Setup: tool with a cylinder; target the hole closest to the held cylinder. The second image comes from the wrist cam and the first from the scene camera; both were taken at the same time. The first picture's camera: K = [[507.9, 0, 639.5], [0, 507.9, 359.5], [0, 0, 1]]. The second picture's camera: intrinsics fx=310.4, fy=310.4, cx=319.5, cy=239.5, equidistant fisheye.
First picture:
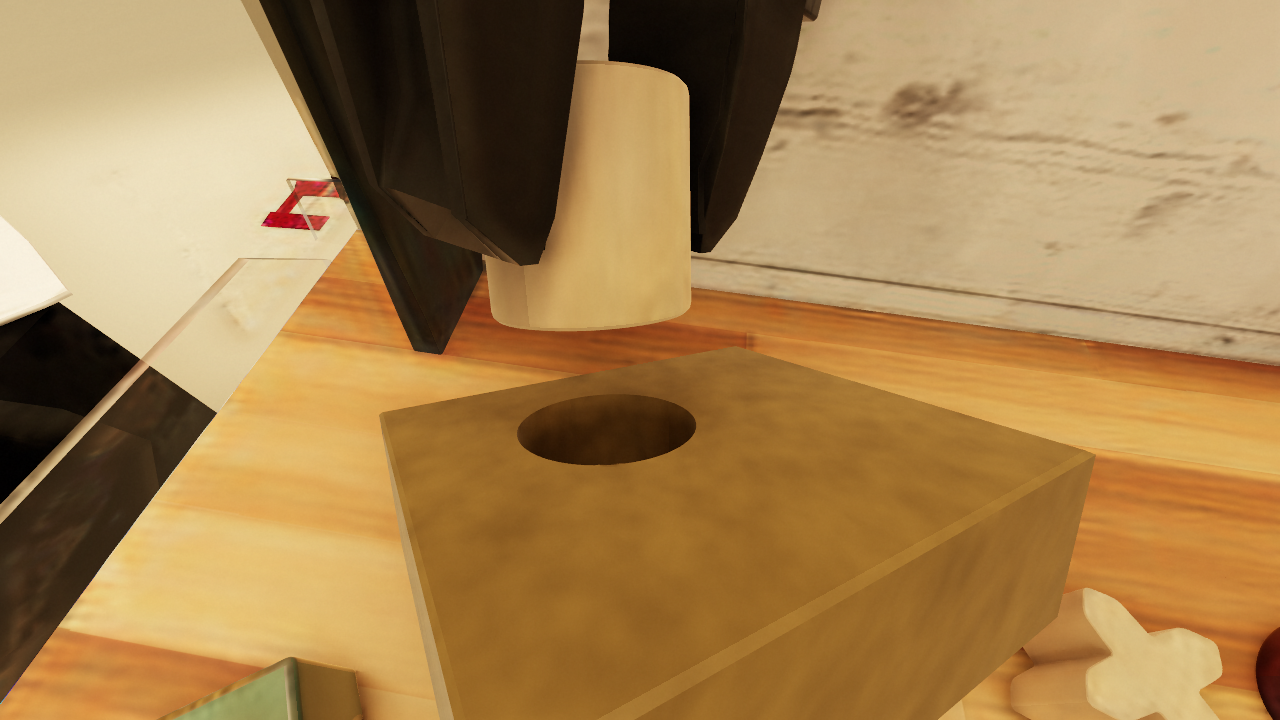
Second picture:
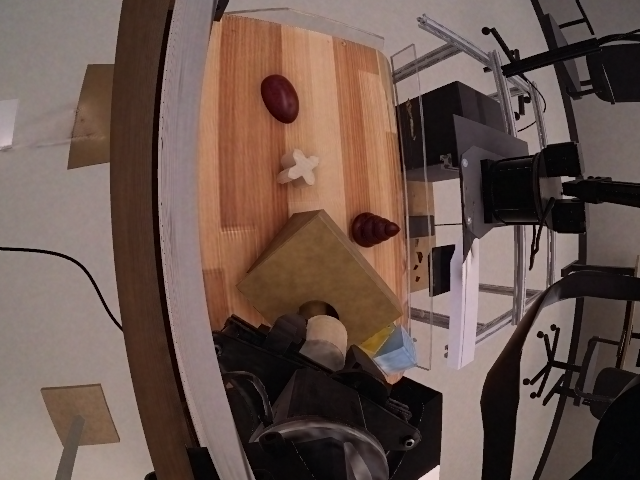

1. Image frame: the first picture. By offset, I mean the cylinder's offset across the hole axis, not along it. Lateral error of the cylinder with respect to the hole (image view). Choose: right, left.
Left

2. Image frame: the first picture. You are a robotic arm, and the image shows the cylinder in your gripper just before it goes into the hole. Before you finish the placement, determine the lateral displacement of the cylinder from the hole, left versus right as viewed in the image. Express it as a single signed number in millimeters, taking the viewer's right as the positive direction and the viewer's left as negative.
-1.4 mm

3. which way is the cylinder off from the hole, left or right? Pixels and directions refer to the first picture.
left

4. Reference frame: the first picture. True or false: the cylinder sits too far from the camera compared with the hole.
False
